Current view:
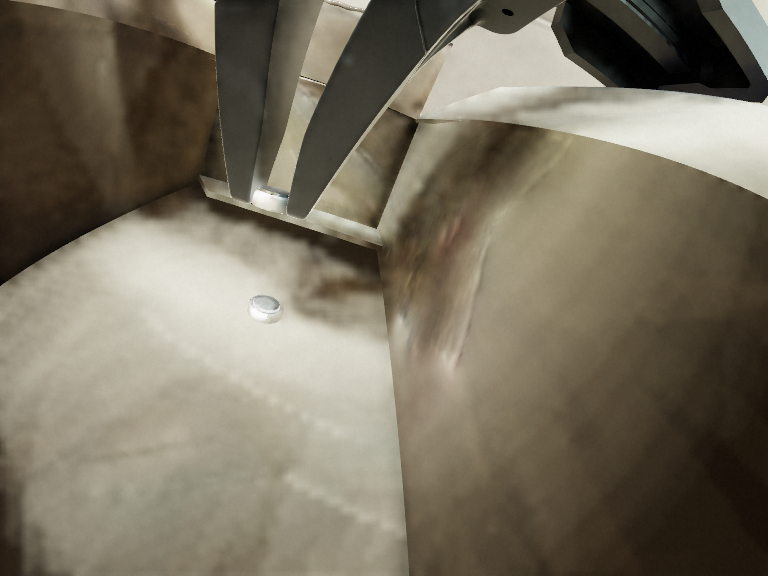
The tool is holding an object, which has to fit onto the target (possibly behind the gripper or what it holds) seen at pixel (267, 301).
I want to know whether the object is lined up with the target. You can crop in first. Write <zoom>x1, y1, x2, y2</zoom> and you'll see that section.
<zoom>110, 110, 360, 360</zoom>
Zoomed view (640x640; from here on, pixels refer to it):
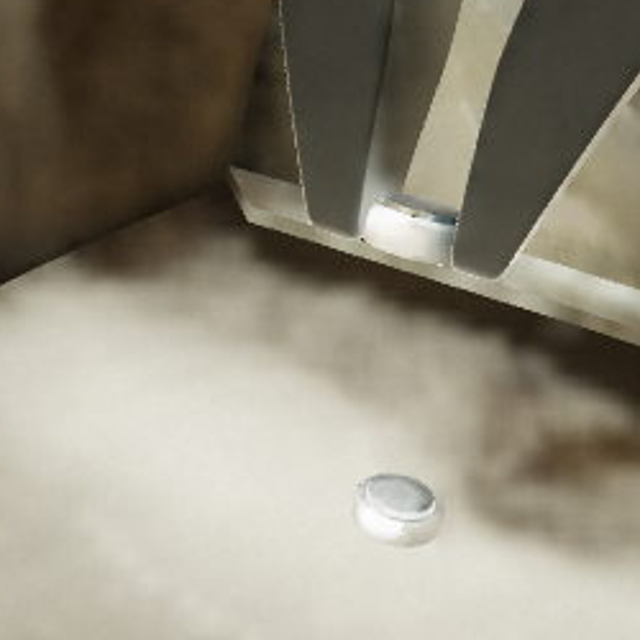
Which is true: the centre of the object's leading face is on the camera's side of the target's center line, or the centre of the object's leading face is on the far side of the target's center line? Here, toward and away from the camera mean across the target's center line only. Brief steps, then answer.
Leading end at (414, 248), target at (402, 491)
Gap along the axis ≈ 24.6 mm
Pushed straight on, it lands at (356, 512)
Its miss has a component of 30.0 px towards the camera
Scale that way ≈ 6.0 px/mm
Offset = 30.0 / 6.0 = 5.0 mm
Answer: camera's side
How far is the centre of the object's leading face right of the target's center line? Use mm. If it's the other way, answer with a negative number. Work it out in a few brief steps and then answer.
Leading end at (414, 248), target at (402, 491)
Gap along the axis ≈ 24.6 mm
Pushed straight on, it lands at (356, 512)
Its miss has a component of 40.6 px left
Scale that way ≈ 10.73 px/mm
Offset = 40.6 / 10.73 = 3.8 mm
Answer: -3.8
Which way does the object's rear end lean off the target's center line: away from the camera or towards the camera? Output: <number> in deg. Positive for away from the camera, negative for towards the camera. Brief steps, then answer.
If it were straight, the object would be seen about 74° from end-on
It's seen about 78° from end-on
Its rear end leans 78 - 74 = 4° away from the camera, so its leading end points towards the camera
Answer: +4
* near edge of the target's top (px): (397, 516)
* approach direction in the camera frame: [-0.35, 0.84, 0.40]
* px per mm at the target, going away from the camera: 5.7
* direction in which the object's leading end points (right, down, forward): [-0.34, 0.88, 0.33]
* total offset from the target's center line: 6.3 mm
